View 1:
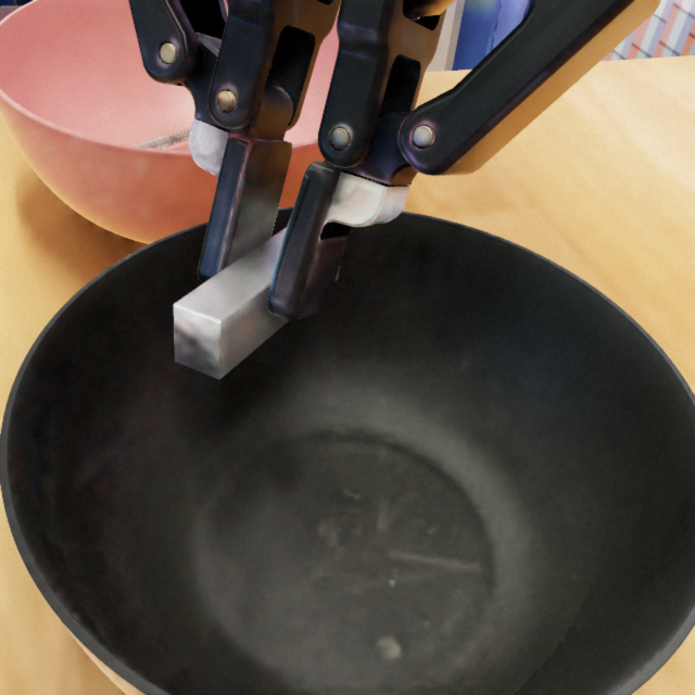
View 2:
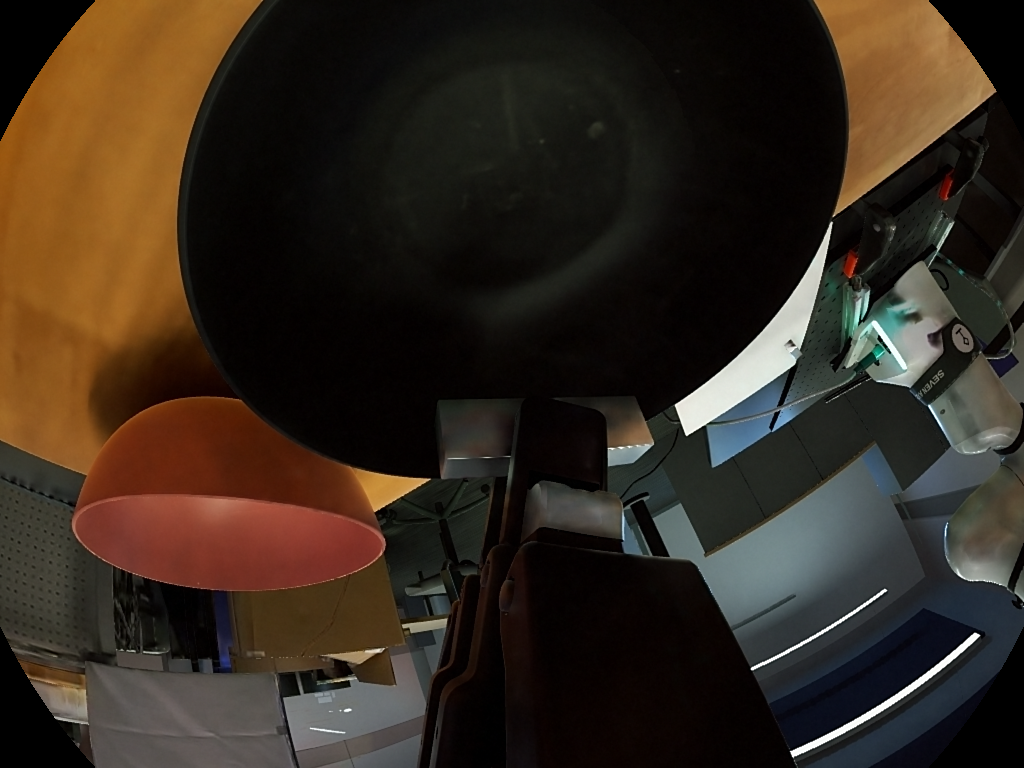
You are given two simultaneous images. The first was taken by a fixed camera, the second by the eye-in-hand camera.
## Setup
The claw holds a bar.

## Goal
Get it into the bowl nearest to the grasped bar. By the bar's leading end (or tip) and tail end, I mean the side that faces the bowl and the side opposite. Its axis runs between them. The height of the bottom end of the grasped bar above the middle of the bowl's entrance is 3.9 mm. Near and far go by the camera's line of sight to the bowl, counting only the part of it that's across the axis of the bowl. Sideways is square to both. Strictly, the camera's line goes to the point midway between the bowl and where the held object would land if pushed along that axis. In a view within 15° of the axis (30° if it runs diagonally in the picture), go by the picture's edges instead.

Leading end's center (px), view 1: (263, 317)
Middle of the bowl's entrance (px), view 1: (370, 398)
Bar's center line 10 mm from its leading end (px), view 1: (265, 284)
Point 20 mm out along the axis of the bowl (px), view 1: (380, 338)
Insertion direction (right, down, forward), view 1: [-0.09, 0.73, 0.68]
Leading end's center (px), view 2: (539, 409)
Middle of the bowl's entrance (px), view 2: (604, 302)
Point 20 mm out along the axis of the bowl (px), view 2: (648, 368)
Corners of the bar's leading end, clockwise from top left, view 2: (438, 398), (635, 394), (616, 417), (433, 424)
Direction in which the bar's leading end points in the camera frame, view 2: [-0.19, -0.82, 0.54]
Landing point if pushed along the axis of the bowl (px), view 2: (535, 398)
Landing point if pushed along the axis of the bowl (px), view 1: (263, 328)

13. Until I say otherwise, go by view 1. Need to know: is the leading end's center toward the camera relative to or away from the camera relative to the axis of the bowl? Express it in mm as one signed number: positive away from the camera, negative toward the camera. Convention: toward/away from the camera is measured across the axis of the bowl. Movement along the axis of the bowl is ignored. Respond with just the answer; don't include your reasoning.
22.0

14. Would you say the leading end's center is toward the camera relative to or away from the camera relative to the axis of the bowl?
Away

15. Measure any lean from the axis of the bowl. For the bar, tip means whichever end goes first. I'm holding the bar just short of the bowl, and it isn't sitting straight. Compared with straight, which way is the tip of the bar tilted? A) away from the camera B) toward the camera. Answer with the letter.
B

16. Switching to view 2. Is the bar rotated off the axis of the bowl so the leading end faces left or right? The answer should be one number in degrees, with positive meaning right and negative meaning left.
8
